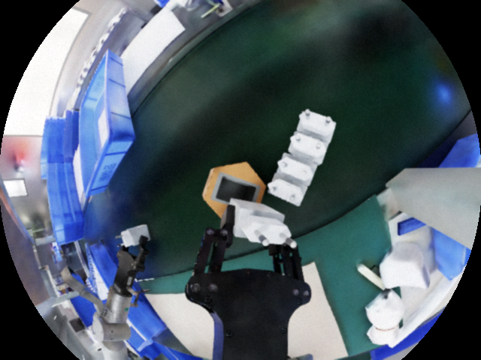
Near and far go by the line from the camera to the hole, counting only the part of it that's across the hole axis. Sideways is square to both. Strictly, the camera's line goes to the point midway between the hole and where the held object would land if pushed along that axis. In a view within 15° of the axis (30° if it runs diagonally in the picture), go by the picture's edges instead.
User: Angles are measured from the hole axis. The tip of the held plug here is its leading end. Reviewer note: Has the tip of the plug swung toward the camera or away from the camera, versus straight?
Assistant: The tip has swung 2° away from the camera.
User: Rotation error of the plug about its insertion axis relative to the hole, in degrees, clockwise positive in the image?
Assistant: -7
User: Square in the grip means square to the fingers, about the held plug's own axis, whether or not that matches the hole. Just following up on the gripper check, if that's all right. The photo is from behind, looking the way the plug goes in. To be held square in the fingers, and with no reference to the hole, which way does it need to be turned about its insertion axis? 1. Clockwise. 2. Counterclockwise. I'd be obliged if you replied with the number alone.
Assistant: 1
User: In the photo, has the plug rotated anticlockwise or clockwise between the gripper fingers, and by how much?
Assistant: It has rotated 4° anticlockwise between the fingers.
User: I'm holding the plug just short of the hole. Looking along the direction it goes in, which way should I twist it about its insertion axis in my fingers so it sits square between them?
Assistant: Clockwise
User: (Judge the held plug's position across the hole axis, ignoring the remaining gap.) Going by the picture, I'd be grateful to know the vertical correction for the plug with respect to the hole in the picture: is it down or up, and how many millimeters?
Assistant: Up, 12.9 mm
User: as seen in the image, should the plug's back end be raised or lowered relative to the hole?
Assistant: it should be raised.
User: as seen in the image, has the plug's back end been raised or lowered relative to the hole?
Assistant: it's been lowered.
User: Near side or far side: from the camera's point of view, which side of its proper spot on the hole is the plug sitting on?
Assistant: Far side
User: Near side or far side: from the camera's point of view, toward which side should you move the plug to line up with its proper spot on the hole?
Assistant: Near side
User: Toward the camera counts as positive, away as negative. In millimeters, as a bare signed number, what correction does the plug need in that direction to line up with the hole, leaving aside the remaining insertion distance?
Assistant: 17.0
